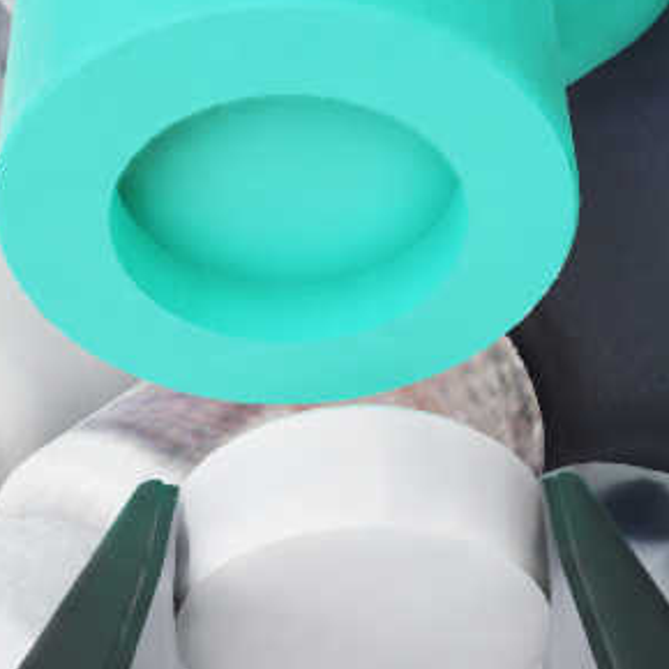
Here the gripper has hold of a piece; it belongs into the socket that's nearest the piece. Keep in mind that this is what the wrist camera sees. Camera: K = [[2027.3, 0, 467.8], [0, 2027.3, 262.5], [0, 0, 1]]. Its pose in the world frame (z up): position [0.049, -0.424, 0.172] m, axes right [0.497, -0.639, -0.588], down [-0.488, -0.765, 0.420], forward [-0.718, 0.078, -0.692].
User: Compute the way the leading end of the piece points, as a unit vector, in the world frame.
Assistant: [-0.15, 0.65, -0.74]
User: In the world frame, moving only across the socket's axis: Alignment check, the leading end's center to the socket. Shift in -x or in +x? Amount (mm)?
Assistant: -x, 3.7 mm
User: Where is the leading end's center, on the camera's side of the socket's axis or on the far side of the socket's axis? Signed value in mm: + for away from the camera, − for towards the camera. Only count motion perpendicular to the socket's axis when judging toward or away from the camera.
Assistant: -1.7
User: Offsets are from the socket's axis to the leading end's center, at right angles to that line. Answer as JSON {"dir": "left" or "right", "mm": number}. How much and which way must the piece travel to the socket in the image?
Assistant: {"dir": "left", "mm": 4.8}
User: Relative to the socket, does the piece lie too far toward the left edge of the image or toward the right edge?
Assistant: It lies too far toward the right edge.
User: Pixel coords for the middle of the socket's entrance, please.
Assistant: (289, 226)
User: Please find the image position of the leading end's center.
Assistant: (360, 507)
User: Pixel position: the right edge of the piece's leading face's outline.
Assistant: (545, 503)
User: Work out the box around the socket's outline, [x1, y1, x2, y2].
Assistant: [108, 94, 467, 342]
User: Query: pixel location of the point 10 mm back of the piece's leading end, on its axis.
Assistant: (362, 626)
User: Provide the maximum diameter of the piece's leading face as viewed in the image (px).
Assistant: 370 px
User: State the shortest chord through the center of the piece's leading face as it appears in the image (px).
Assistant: 216 px
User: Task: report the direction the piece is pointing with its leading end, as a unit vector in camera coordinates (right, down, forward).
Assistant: [-0.05, -0.74, 0.67]
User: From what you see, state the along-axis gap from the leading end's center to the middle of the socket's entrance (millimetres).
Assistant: 29.9 mm
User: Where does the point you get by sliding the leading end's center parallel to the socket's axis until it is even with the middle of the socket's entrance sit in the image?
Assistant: (347, 210)
